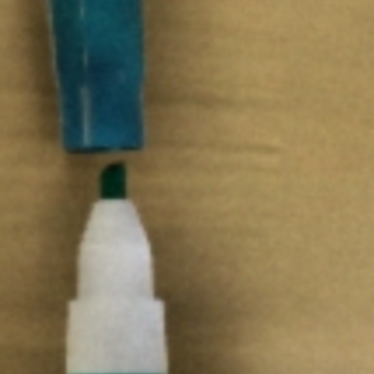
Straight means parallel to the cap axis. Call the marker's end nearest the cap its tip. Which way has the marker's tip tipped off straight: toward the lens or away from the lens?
Away from the lens, by 10°.
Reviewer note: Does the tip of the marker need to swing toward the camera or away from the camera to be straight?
The tip needs to swing 10° toward the camera.
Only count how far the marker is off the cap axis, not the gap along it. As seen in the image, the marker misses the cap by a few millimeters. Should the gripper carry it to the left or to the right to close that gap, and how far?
To the left, 1.7 mm
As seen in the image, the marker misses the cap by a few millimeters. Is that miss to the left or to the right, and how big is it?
To the right, 1.7 mm
